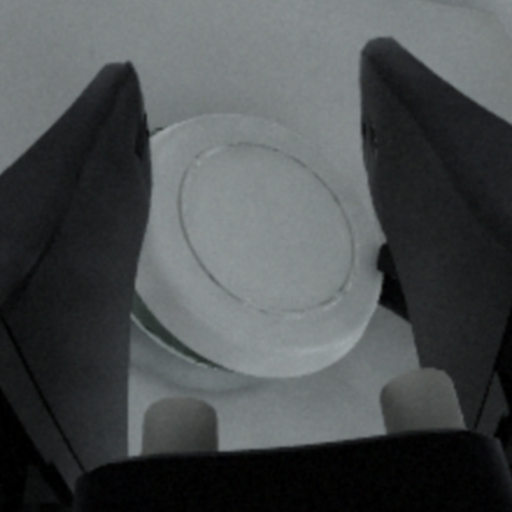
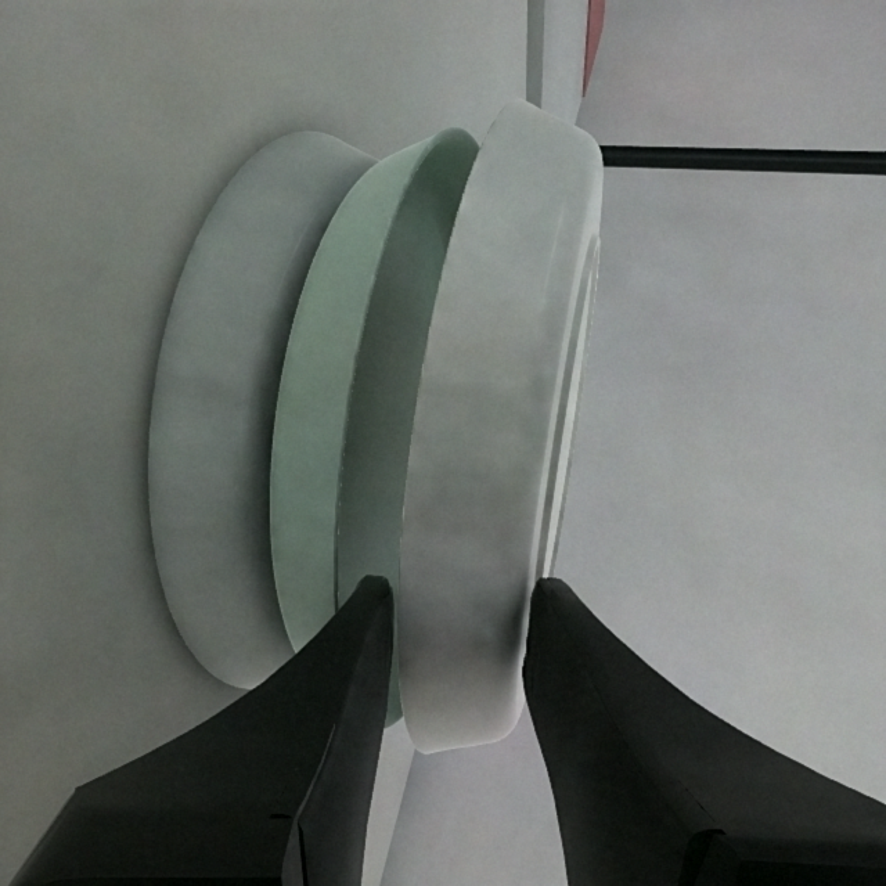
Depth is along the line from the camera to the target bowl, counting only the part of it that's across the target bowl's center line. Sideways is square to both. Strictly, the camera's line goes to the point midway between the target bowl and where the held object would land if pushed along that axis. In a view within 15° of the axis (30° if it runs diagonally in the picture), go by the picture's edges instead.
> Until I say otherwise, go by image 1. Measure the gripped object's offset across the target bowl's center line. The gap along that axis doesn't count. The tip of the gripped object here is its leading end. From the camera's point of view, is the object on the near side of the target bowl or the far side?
The near side.

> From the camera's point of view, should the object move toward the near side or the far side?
Toward the far side.

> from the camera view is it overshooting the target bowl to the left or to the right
to the right

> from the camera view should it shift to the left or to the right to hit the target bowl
to the left
